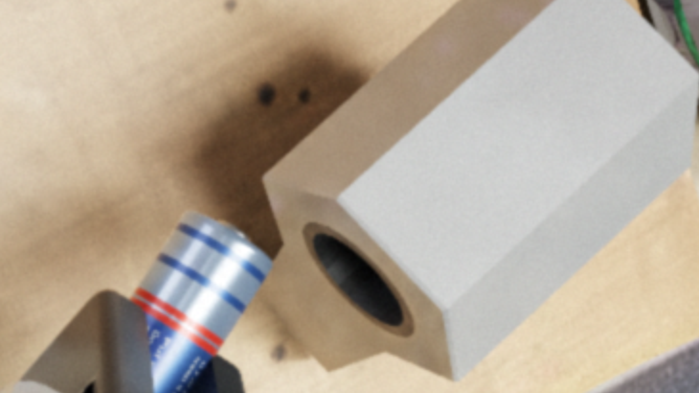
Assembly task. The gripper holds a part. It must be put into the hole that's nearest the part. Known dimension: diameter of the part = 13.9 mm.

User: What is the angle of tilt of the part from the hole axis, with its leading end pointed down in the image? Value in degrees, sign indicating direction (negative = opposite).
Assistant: -15

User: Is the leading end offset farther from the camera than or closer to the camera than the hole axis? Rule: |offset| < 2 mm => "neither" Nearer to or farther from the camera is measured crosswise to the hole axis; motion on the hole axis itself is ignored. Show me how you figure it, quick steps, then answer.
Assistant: Leading end at (235, 228), hole at (357, 280)
Gap along the axis ≈ 8.8 mm
Pushed straight in, it lands at (283, 185)
Its miss has a component of 10.7 px closer to the camera
Scale that way ≈ 2.28 px/mm
Offset = 10.7 / 2.28 = 4.7 mm
Final answer: closer

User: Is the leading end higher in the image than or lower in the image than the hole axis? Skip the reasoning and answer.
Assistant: higher

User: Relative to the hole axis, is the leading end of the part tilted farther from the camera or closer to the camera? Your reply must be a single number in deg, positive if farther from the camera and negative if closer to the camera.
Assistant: -8
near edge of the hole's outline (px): (373, 269)
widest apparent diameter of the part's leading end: 101 px
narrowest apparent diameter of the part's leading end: 13 px
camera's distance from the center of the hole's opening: 18.4 cm
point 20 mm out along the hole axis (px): (250, 378)
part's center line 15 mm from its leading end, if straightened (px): (152, 303)
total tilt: 17°
